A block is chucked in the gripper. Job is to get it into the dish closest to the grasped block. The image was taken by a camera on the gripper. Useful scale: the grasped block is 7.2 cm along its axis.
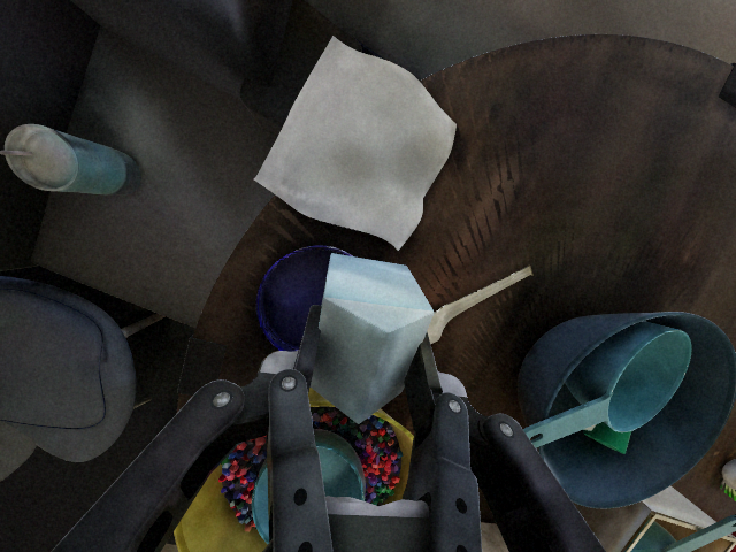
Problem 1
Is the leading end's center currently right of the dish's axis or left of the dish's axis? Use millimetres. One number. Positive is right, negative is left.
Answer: 30.1
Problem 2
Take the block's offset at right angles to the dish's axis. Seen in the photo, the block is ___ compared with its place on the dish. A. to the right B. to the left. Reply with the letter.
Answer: A
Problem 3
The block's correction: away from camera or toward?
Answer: Away from the camera.
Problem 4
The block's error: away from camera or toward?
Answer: Toward the camera.
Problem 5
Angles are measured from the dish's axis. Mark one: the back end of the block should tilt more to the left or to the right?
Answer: right
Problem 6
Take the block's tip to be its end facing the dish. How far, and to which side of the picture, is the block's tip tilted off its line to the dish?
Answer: 2° to the right
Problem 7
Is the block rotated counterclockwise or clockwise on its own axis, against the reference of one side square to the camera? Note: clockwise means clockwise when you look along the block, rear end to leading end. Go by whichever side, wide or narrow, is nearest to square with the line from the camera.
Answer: Clockwise
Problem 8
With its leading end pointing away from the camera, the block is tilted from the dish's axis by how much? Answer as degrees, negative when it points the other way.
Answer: -13
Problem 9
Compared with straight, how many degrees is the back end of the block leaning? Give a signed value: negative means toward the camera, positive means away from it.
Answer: +13°
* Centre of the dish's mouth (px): (318, 306)
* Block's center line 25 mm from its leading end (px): (364, 316)
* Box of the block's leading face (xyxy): [318, 251, 407, 330]
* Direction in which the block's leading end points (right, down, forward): [-0.10, -0.43, 0.90]
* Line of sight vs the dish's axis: 19 deg
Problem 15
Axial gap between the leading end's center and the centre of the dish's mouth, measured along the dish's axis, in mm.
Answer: Unclear at this size: roughly 22 to 43 mm. A closer look would settle it.
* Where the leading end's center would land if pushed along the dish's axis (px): (356, 283)
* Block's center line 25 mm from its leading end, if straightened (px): (366, 307)
